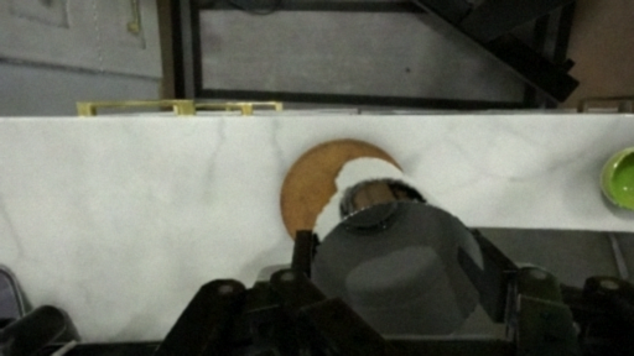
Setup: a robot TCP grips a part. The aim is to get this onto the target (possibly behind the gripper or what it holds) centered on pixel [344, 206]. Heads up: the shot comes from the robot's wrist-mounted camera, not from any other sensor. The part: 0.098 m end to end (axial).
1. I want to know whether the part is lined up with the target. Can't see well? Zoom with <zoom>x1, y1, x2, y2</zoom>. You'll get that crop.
<zoom>210, 36, 530, 356</zoom>
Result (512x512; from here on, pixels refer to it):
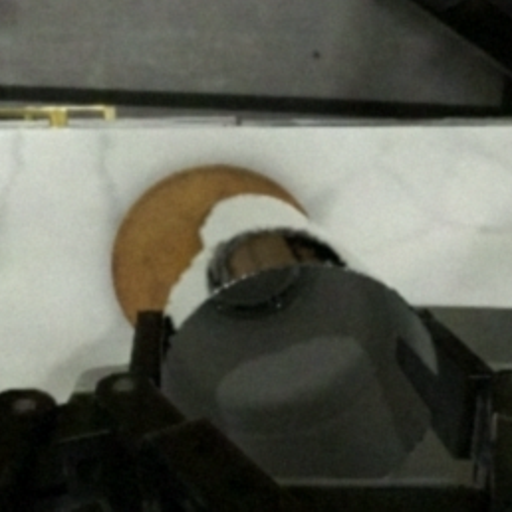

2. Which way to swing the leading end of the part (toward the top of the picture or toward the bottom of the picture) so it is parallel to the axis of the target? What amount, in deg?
5.6° down

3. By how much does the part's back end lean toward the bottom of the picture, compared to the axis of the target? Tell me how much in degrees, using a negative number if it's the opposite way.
5.6
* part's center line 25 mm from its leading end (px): (254, 280)
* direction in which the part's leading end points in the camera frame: [0.00, -0.29, 0.96]

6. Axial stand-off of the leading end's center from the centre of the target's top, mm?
Unclear at this size: probably 17 to 45 mm. A closer look would help.
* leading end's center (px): (246, 257)
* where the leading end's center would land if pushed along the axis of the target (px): (245, 239)

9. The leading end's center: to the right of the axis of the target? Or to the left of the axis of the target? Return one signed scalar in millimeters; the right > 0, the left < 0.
14.0

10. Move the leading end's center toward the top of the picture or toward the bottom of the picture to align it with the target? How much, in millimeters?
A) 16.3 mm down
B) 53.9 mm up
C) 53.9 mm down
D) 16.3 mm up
A

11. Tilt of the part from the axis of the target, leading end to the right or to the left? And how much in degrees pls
7.0° left
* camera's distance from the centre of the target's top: 27.3 cm

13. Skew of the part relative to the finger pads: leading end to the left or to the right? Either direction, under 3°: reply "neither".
neither
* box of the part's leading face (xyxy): [186, 200, 305, 311]
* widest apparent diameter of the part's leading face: 119 px
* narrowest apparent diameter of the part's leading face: 110 px
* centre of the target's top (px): (214, 272)
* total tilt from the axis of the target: 9.0°
